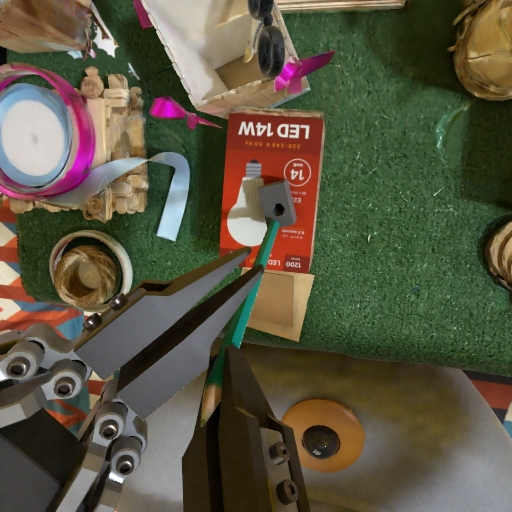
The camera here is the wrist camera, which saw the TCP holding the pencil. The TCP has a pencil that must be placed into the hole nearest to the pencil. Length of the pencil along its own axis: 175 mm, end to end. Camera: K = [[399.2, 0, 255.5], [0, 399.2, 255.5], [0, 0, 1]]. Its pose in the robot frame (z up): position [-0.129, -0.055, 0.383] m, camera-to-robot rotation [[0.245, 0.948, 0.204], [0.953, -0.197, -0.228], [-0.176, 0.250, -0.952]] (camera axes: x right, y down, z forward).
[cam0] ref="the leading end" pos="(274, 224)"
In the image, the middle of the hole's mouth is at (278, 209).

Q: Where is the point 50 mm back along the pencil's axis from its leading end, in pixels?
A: (263, 254)
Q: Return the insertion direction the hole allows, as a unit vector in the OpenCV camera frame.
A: [0.18, -0.25, 0.95]
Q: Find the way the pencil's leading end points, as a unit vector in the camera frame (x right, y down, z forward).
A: [0.17, -0.42, 0.89]
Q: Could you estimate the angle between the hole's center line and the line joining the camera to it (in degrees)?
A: 11°
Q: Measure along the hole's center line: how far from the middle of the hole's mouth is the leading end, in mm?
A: Can't tell exactly from nearly end-on: probably 0 to 28 mm. A look from the side would settle it.
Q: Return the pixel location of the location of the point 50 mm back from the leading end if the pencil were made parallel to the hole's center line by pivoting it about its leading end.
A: (262, 240)
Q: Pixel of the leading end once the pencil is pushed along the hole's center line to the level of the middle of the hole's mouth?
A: (275, 222)
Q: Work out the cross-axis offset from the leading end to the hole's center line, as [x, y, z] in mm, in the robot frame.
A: [-8.8, 3.8, 0.0]
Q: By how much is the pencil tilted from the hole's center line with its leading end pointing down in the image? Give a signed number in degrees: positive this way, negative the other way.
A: -10
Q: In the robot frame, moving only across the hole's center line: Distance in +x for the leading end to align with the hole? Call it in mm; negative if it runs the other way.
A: -8.8
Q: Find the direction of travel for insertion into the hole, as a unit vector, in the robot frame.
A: [0.00, 0.00, -1.00]
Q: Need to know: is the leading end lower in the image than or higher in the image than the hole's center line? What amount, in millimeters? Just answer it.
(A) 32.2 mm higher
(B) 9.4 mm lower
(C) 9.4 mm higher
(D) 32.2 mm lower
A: B
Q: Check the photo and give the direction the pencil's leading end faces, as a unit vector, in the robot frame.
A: [-0.17, 0.04, -0.98]
